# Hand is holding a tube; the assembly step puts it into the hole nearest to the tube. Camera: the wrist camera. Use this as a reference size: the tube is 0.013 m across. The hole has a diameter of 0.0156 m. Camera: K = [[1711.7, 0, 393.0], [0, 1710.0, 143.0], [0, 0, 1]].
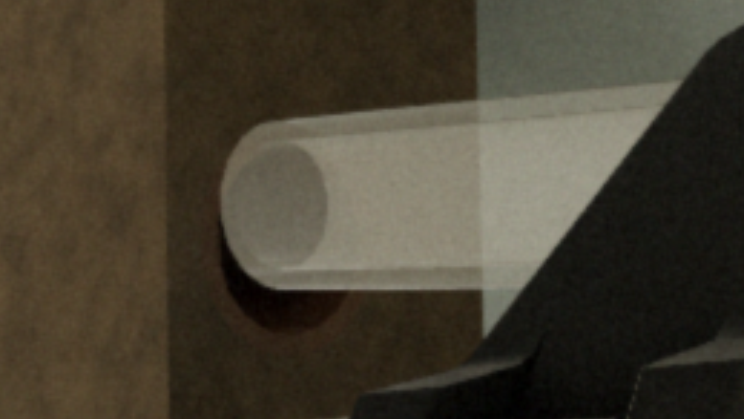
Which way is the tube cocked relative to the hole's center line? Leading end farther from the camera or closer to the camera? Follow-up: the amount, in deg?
3° closer
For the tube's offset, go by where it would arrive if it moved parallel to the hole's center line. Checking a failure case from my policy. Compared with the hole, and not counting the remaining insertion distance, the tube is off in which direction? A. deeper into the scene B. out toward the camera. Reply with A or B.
B
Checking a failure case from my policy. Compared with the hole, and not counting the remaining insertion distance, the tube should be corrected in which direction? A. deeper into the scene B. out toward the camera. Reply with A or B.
A
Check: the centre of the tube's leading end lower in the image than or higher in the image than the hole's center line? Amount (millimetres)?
2.8 mm higher
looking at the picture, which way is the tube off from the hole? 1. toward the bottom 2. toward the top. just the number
2
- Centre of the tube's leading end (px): [282, 204]
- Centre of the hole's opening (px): [291, 239]
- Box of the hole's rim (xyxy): [218, 144, 358, 335]
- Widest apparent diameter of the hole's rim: 190 px
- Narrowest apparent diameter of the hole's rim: 140 px
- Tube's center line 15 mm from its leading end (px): [432, 196]
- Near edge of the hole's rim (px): [216, 243]
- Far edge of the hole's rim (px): [359, 235]
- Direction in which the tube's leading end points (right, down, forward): [-0.75, 0.06, 0.66]
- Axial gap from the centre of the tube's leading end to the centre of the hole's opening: 7.2 mm
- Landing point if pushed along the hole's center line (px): [223, 208]
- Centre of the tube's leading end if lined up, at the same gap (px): [351, 237]
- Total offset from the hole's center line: 7.6 mm
